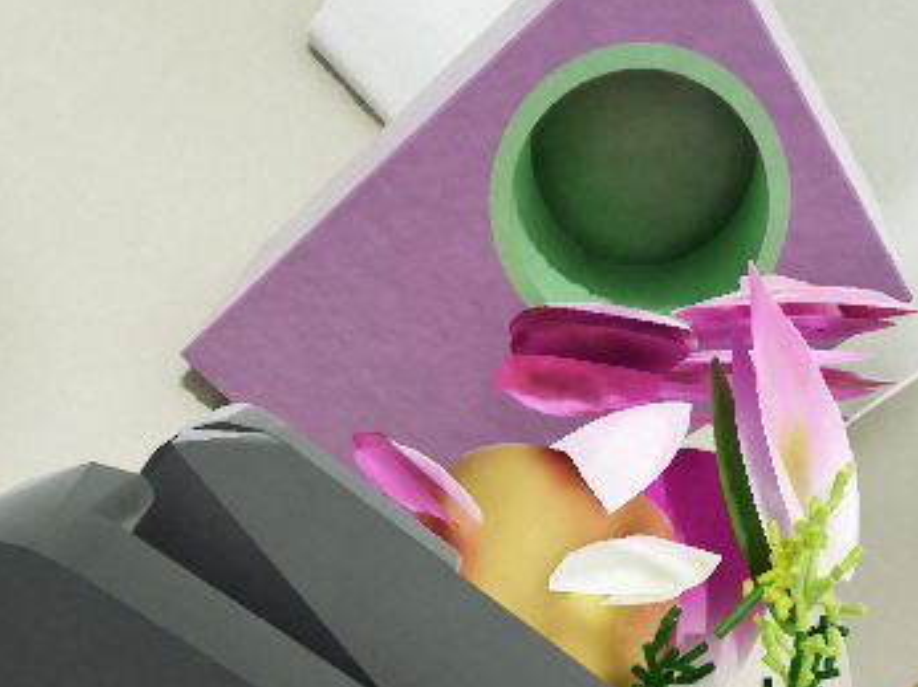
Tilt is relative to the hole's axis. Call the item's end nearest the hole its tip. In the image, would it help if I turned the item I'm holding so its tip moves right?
No

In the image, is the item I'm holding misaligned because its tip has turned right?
Yes

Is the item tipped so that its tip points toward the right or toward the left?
Its tip points toward the right.

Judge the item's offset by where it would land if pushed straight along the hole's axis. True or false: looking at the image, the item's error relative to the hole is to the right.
False

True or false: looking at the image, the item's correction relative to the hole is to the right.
True

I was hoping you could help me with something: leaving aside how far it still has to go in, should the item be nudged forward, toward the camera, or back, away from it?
forward

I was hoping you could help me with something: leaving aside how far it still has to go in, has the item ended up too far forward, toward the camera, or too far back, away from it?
back

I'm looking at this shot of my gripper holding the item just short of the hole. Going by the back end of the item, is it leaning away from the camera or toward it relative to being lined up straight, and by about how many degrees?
Away from the camera, 11°
